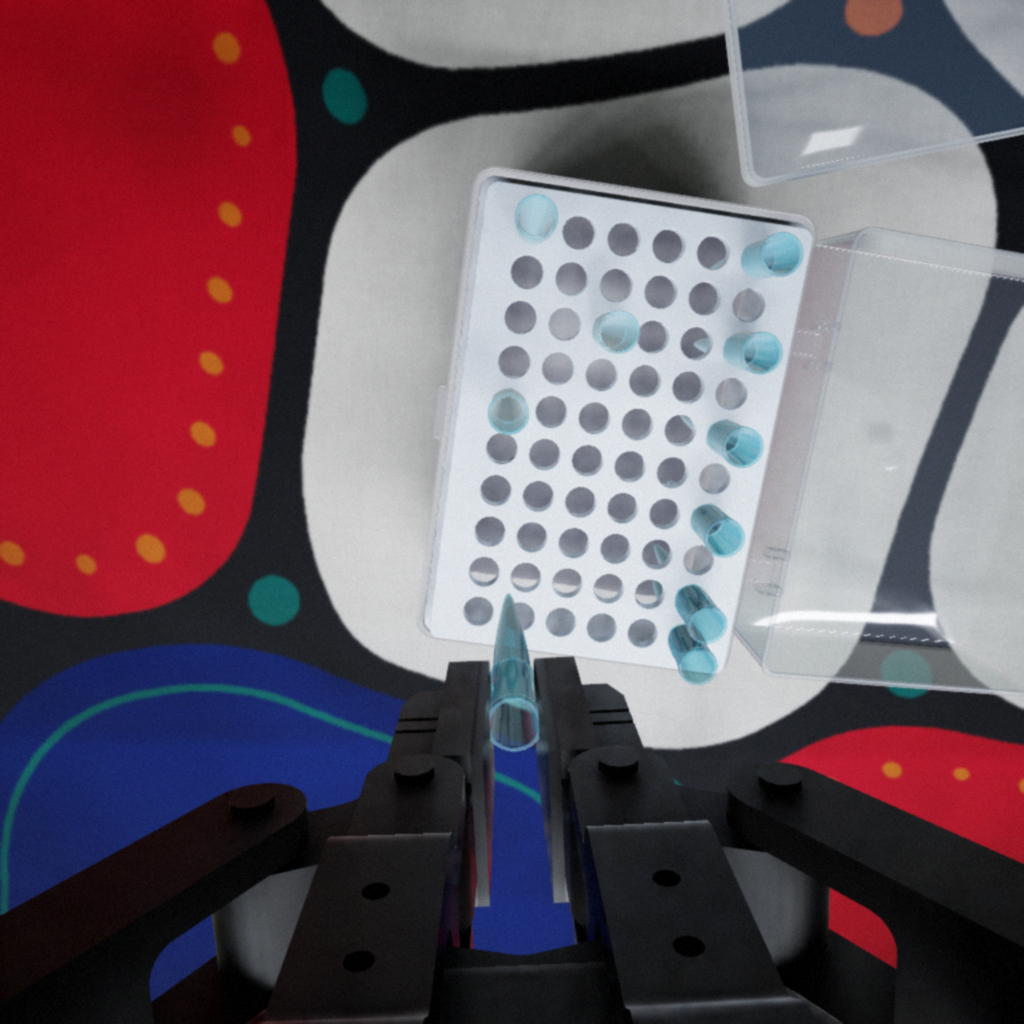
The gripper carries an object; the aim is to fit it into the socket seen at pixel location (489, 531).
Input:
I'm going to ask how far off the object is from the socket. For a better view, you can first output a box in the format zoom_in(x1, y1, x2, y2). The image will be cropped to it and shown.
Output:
zoom_in(410, 490, 600, 680)
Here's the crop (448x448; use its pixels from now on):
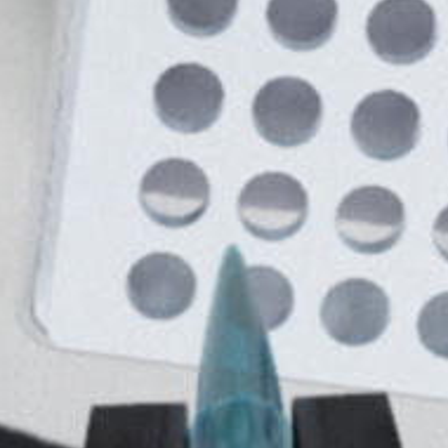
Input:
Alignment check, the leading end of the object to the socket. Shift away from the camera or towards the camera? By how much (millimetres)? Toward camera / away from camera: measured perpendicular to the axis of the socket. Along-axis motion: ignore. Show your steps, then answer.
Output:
Leading end at (232, 250), socket at (188, 97)
Gap along the axis ≈ 16.7 mm
Pushed straight in, it lands at (231, 201)
Its miss has a component of 103.9 px away from the camera
Scale that way ≈ 9.11 px/mm
Offset = 103.9 / 9.11 = 11.4 mm
=> 11.4 mm towards
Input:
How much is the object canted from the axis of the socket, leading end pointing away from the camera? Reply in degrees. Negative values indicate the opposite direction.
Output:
2
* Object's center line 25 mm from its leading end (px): (236, 331)
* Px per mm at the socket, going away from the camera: 9.2
